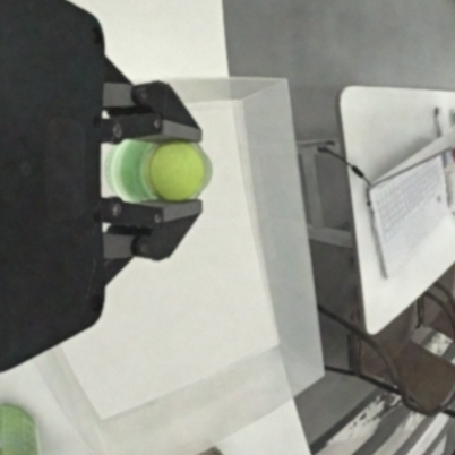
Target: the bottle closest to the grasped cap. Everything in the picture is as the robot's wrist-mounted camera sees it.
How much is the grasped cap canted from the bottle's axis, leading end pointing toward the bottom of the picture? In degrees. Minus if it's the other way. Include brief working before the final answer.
Leading end at (170, 171)
10 mm back along its center line: (176, 171)
If it were straight, that would be at (176, 171)
The difference has a component of 0.3 px toward the top of the picture
At about 2.06 px/mm, that's 0.3 / 2.06 = 0.1 mm
Its back end leans asin(0.1 / 10) = 1° that way, so its leading end points toward the bottom of the picture
=> 1
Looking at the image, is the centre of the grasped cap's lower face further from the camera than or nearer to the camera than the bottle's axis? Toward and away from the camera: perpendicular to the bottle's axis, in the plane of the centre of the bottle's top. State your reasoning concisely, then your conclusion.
Leading end at (170, 171), bottle at (192, 170)
Gap along the axis ≈ 4.6 mm
Pushed straight on, it lands at (167, 171)
Its miss has a component of 24.7 px nearer to the camera
Scale that way ≈ 1.7 px/mm
Offset = 24.7 / 1.7 = 14.5 mm
=> Nearer
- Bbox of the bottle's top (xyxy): [170, 147, 212, 194]
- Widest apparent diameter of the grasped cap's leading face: 59 px
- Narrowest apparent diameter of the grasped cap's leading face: 53 px
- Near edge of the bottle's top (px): (170, 170)
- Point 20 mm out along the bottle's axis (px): (207, 171)
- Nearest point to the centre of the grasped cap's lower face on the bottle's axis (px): (195, 170)
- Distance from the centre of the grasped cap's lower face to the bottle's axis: 14.5 mm
